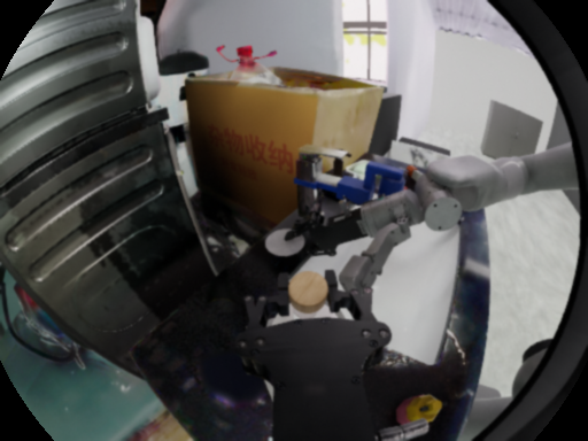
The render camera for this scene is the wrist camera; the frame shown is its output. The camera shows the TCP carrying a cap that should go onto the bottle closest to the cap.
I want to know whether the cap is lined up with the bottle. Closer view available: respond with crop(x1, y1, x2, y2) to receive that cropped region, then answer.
crop(240, 250, 360, 370)
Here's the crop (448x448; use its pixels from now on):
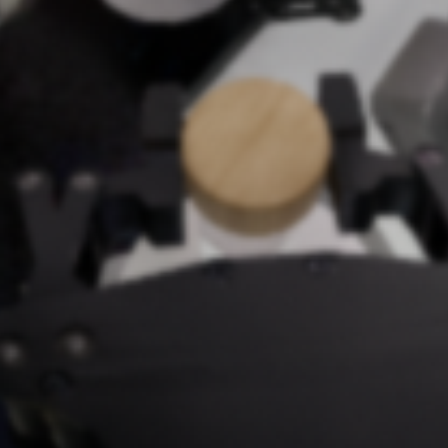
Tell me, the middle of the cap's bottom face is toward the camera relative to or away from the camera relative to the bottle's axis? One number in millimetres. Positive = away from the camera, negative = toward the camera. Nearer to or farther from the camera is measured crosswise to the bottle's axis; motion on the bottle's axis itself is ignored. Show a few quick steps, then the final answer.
Leading end at (255, 173), bottle at (247, 217)
Gap along the axis ≈ 24.8 mm
Pushed straight on, it lands at (254, 228)
Its miss has a component of 11.3 px toward the camera
Scale that way ≈ 3.58 px/mm
Offset = 11.3 / 3.58 = 3.2 mm
Answer: -3.2
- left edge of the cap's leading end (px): (185, 173)
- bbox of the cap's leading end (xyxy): [185, 112, 324, 237]
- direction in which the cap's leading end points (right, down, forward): [0.05, 0.69, 0.73]
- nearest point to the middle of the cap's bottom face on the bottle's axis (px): (247, 161)
